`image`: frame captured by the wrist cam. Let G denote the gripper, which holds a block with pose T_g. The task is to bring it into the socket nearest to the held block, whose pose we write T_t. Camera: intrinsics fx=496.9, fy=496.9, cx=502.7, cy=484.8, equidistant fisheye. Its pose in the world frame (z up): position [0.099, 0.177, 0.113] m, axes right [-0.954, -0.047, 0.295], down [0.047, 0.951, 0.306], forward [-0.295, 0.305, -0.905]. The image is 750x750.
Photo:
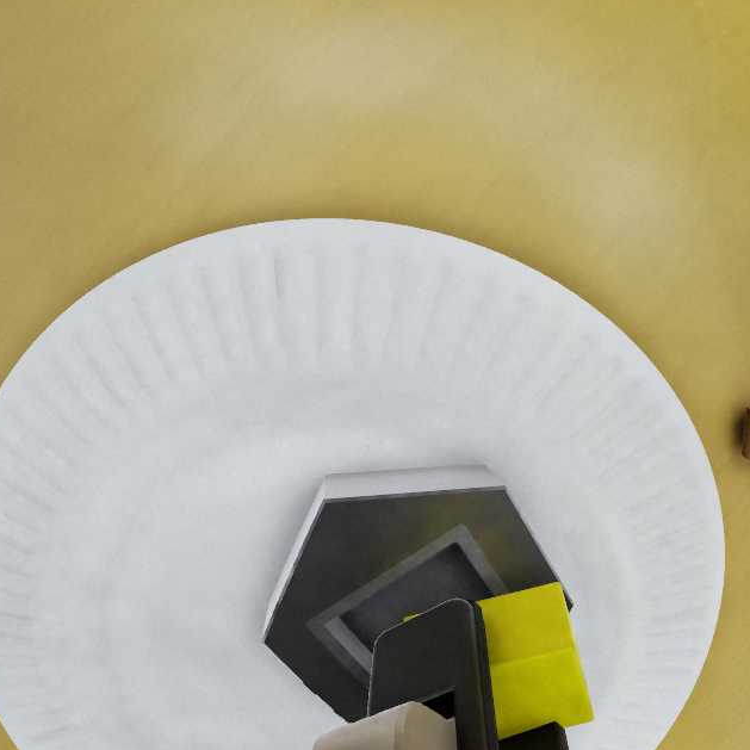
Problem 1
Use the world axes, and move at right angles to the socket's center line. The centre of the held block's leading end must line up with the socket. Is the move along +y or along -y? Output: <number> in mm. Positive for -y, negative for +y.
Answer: -2.2
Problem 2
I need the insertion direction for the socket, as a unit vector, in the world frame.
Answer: [0.00, 0.00, -1.00]
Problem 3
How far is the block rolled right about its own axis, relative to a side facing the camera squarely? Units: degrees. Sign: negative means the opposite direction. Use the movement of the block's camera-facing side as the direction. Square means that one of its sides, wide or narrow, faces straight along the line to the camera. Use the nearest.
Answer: -13
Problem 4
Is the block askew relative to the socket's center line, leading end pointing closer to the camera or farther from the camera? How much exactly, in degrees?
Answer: 9° closer
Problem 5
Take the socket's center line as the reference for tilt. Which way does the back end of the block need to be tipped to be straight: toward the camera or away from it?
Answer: The back end needs to be tipped toward the camera.
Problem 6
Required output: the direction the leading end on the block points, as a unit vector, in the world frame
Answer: [-0.22, -0.23, -0.95]
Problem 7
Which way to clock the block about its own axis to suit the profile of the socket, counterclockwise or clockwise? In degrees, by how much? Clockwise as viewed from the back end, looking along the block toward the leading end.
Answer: 11° counterclockwise
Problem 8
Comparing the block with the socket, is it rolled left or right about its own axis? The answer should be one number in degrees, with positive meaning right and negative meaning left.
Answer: 11
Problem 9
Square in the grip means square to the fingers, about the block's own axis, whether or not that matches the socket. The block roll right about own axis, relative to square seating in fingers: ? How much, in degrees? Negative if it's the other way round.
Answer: 15
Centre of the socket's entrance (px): (423,628)
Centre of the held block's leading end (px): (497,640)
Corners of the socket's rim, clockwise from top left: (323,624), (456,540), (517,628), (397,701)
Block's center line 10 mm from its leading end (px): (500,677)
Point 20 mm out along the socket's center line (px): (440,685)
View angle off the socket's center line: 35°
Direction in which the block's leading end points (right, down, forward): [-0.06, -0.52, 0.85]
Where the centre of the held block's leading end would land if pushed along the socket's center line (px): (484,614)
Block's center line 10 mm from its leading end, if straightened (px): (511,668)
